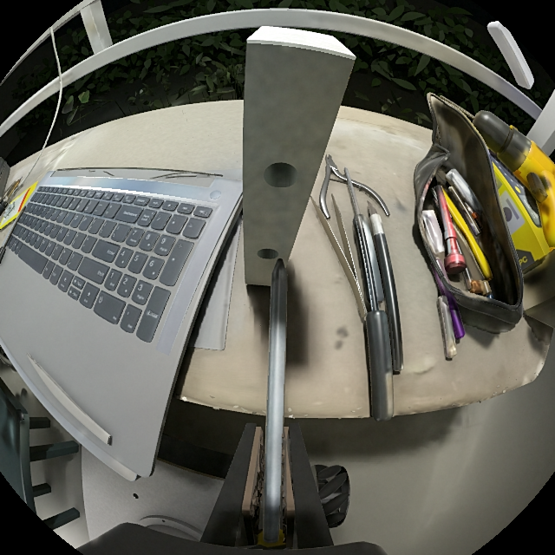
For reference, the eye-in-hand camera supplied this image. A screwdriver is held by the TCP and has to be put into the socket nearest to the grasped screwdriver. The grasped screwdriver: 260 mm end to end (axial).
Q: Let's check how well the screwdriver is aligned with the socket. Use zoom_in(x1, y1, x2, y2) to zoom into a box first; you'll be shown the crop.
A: zoom_in(230, 220, 330, 320)
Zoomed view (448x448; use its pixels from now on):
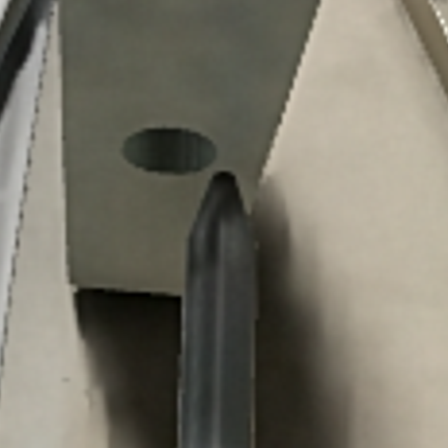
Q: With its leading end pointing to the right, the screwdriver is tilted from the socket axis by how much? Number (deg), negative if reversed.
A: -1
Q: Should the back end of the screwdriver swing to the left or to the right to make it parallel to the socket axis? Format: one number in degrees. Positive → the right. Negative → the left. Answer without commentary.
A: -1
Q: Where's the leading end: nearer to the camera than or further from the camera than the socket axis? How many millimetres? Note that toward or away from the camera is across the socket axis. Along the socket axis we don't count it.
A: 2.2 mm further
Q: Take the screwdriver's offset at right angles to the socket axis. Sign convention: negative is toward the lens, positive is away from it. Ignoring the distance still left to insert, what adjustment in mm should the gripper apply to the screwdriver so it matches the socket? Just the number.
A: -2.2
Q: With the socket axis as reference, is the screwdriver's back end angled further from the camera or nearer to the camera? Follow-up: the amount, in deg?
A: 0°
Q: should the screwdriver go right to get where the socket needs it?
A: no
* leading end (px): (223, 170)
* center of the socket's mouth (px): (169, 152)
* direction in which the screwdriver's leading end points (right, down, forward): [0.03, -0.92, 0.39]
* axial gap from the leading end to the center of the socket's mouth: 0.8 mm
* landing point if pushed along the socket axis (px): (223, 164)
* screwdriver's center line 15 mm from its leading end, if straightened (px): (218, 294)
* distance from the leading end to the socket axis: 6.6 mm
